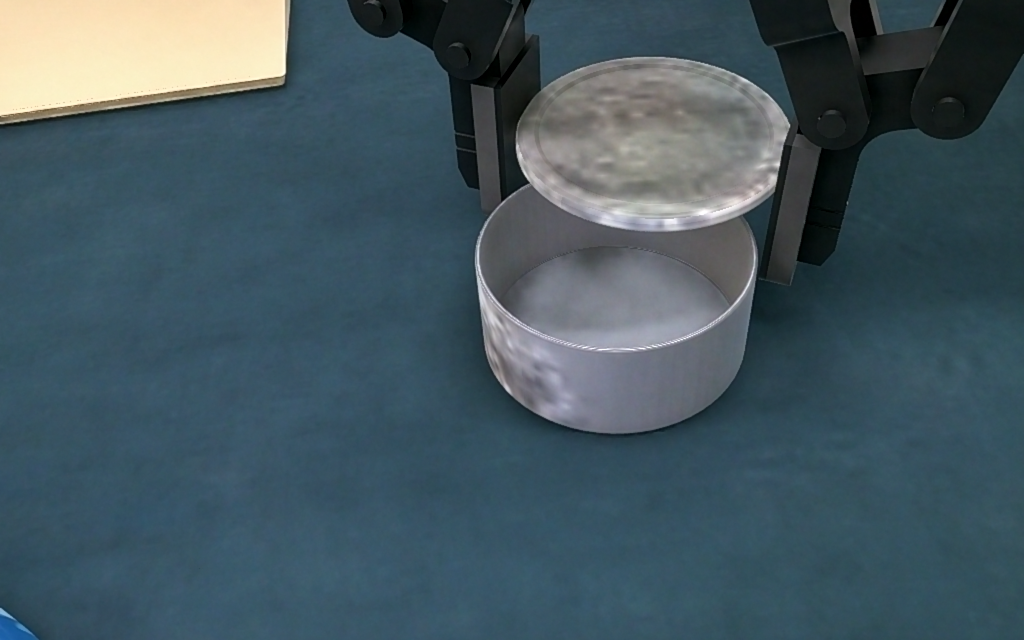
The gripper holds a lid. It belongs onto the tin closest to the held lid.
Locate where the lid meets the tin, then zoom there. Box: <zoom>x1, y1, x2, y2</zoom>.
<zoom>420, 0, 980, 560</zoom>
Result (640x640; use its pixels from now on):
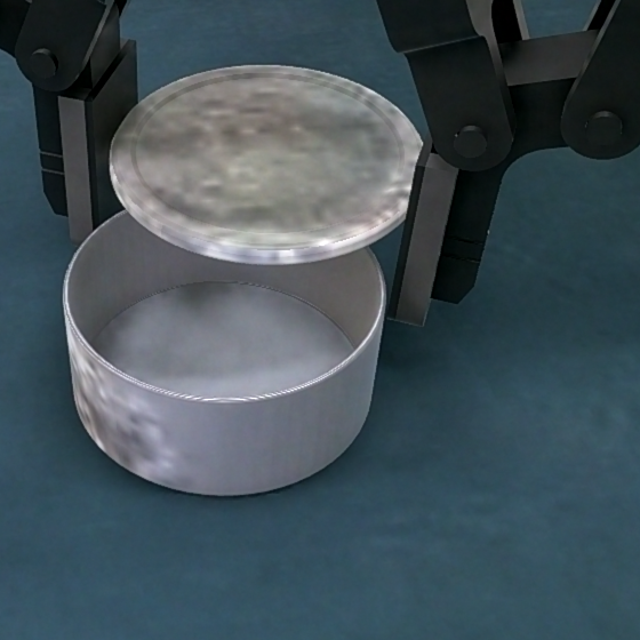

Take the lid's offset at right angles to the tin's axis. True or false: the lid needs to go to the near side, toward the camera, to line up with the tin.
True

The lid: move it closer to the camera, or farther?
Closer

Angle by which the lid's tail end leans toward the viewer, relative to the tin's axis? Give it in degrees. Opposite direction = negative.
1

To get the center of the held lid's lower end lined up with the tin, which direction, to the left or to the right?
left

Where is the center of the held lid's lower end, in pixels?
(265, 162)

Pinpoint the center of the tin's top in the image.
(222, 282)

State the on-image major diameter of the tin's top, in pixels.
322

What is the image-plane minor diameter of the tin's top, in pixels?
213

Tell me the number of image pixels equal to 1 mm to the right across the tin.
5.6

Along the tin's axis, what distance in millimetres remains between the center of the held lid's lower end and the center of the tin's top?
8.0 mm

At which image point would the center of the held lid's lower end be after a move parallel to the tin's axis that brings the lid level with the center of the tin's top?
(263, 196)
